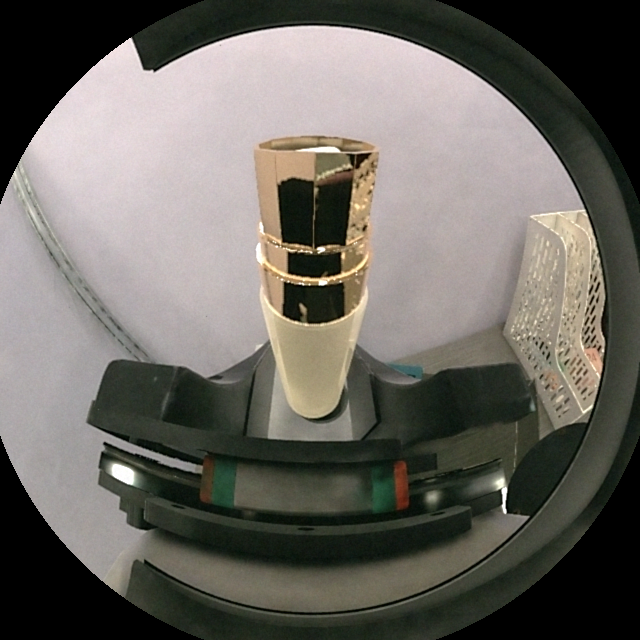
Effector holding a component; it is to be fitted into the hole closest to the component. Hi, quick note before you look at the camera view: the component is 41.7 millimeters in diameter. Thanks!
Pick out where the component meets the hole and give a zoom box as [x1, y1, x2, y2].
[200, 230, 460, 490]
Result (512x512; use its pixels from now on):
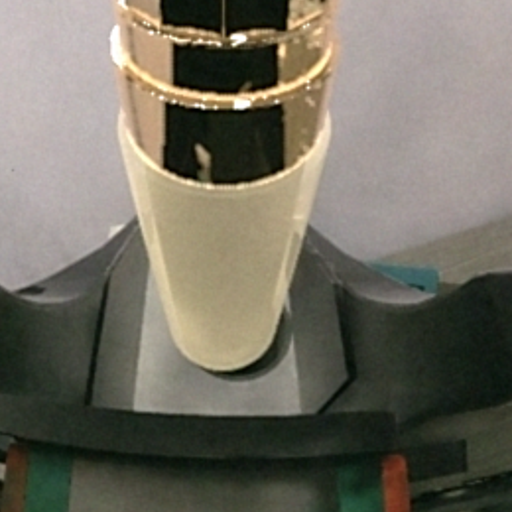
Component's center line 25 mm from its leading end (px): (222, 295)
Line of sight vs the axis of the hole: 18.9°

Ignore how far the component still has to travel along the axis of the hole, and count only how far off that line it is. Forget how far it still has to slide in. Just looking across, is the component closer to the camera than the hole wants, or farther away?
closer

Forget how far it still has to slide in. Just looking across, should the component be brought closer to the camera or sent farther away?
farther away
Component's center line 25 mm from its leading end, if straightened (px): (222, 296)
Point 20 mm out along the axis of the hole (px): (239, 312)
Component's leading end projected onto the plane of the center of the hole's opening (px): (222, 335)
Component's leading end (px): (222, 320)
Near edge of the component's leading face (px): (220, 371)
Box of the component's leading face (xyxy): [170, 274, 275, 371]
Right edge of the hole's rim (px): (286, 329)
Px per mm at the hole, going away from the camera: 2.1
